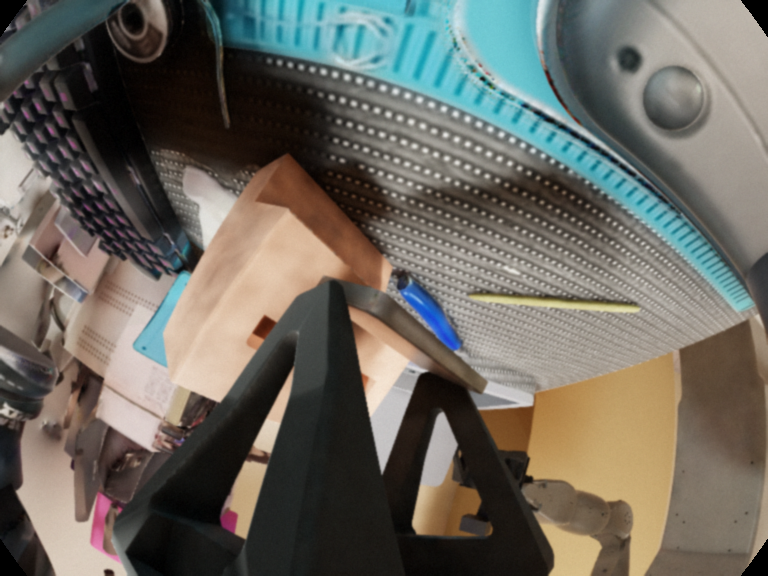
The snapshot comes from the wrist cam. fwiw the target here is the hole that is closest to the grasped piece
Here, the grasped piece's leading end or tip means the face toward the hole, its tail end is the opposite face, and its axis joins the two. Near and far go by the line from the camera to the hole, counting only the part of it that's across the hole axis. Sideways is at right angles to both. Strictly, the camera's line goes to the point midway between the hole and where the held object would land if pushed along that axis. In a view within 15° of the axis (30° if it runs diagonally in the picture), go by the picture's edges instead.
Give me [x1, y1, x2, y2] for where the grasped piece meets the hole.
[240, 100, 550, 410]
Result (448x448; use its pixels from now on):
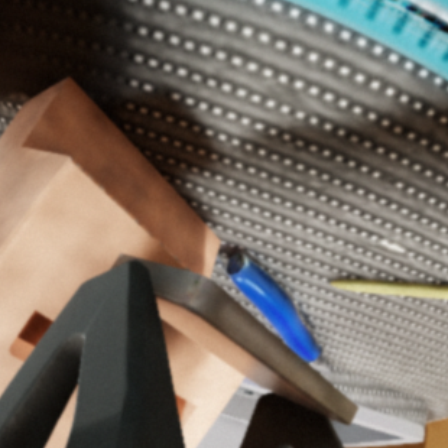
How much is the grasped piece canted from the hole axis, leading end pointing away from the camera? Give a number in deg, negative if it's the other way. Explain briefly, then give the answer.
Leading end at [196, 332]
30 mm back along its center line: [301, 373]
If it were straight, that would be at [300, 394]
The difference has a component of 9.7 px closer to the camera
At about 2.77 px/mm, that's 9.7 / 2.77 = 3.5 mm
Its tail end leans asin(3.5 / 30) = 7° that way, so its leading end points farther from the camera
Final answer: 7
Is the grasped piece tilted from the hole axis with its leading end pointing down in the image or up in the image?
Down
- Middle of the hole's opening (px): [117, 385]
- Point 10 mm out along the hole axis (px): [139, 406]
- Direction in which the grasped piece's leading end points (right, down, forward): [-0.63, -0.15, 0.76]
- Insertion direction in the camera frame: [-0.64, -0.29, 0.71]
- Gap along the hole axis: 13.6 mm
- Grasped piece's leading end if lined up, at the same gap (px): [147, 414]
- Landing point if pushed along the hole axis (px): [162, 310]
